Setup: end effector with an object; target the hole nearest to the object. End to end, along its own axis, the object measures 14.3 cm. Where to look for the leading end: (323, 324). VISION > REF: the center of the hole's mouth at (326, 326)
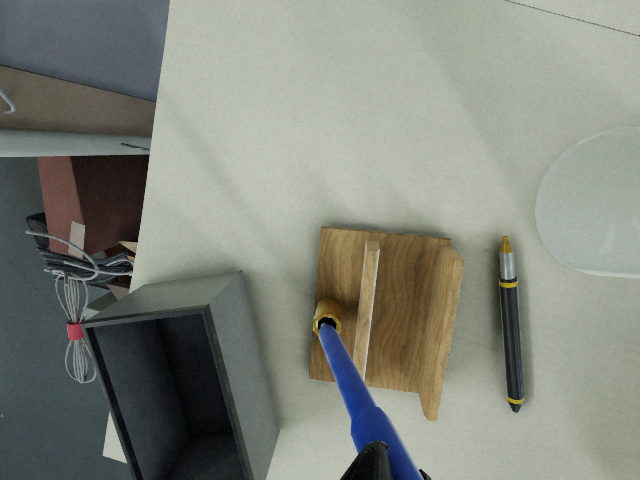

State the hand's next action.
Tilt the object's back end 14° left and 8° away from the camera, pivoting on its leading end. Shift the object 0.0023 m right and 0.0028 m away from the camera. Then push it straight in.
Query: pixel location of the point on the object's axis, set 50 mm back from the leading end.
(340, 362)
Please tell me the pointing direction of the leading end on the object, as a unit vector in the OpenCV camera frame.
[-0.16, -0.14, 0.98]
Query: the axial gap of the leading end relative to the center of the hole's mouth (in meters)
0.0039 m
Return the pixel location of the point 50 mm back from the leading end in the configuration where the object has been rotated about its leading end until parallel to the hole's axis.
(313, 371)
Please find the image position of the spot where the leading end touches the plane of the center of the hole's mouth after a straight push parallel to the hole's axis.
(323, 321)
